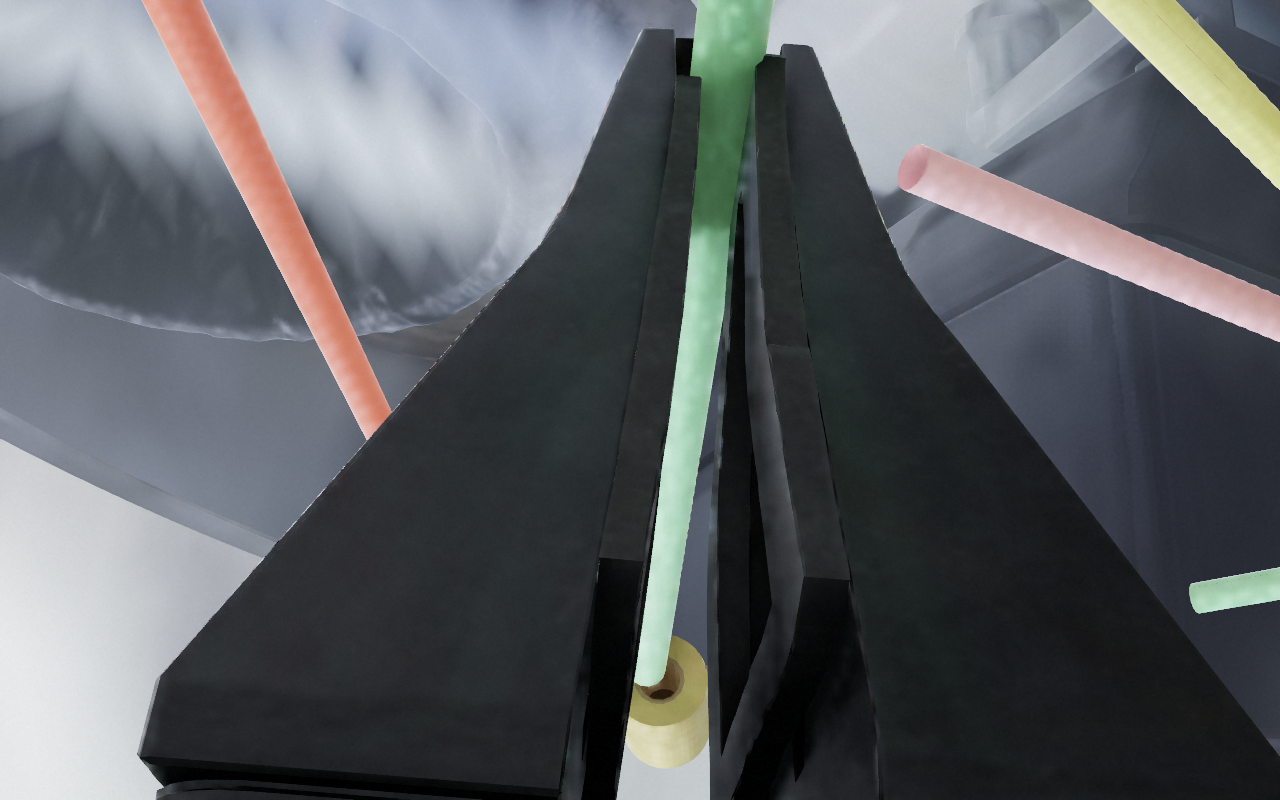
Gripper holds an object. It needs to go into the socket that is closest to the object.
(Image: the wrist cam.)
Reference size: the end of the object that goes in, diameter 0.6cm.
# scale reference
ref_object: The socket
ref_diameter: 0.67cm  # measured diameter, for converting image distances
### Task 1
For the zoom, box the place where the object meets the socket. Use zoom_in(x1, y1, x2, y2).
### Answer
zoom_in(570, 570, 730, 730)
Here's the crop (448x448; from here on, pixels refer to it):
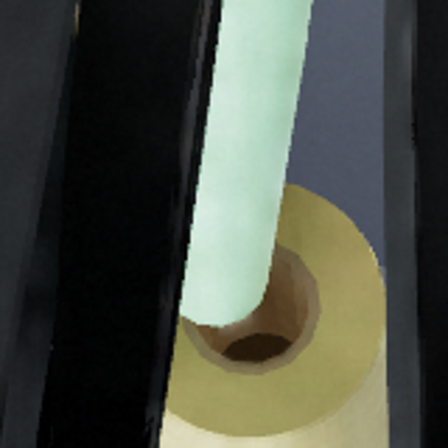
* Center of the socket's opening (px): (250, 306)
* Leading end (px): (214, 275)
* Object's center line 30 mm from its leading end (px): (244, 48)
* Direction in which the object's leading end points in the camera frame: [-0.05, 0.53, 0.85]
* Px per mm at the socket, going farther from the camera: 17.2
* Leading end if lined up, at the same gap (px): (246, 281)
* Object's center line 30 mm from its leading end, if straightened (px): (182, 98)
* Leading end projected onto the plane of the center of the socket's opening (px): (218, 300)

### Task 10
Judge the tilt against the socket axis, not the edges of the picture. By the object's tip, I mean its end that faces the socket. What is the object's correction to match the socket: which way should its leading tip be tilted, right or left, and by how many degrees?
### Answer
Right, 7 degrees

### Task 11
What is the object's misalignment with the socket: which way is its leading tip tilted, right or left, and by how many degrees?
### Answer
Left, 7 degrees

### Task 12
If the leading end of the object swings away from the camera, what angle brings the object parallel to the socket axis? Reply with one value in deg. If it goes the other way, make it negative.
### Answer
4

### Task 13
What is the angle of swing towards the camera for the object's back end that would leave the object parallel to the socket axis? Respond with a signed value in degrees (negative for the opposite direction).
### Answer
4

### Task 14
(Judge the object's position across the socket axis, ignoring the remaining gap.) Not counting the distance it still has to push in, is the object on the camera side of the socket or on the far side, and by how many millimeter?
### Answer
On the far side, 0.6 mm.
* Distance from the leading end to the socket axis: 1.8 mm
